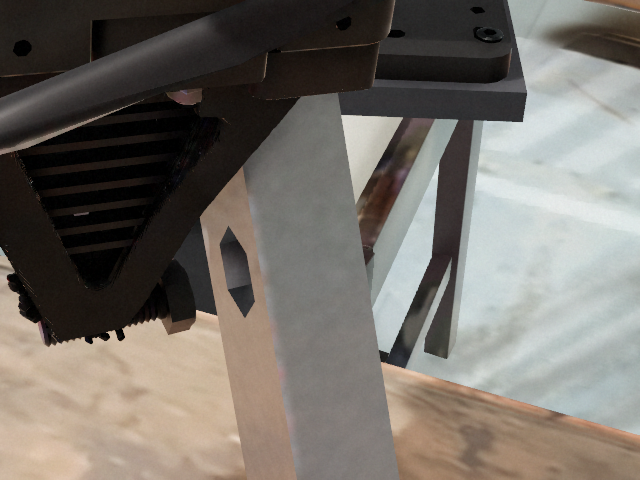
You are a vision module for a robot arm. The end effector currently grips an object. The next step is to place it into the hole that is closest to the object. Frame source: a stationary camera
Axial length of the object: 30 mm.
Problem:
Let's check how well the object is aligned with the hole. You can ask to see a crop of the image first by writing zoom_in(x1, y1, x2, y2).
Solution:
zoom_in(0, 110, 370, 480)
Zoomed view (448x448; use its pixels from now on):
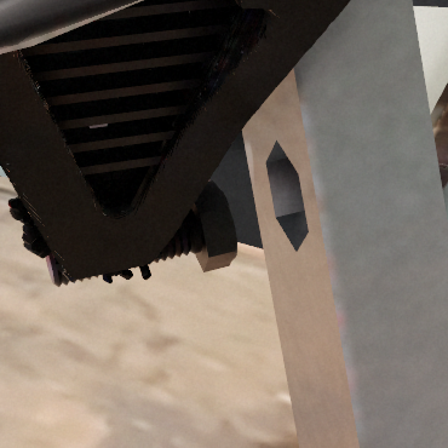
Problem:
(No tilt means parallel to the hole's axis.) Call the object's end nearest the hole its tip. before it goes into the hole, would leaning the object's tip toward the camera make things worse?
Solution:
yes
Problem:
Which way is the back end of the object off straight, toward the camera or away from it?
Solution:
Away from the camera, by 2°.
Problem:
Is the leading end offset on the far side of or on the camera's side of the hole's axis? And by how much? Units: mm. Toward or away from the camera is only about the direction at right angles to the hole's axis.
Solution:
0.9 mm to the camera's side
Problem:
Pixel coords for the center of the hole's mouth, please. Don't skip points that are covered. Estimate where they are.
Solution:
(286, 196)
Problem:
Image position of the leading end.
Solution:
(225, 222)
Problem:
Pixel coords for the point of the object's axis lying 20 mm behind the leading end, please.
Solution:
(110, 250)
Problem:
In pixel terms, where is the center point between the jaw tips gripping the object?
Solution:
(101, 254)
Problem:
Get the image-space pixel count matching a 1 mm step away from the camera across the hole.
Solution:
1.6
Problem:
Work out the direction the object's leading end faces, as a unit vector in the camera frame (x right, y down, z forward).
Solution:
[0.92, -0.22, 0.31]
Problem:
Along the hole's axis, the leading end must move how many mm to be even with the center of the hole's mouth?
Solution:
11.7 mm
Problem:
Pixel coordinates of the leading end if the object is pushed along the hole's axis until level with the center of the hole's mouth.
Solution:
(290, 206)
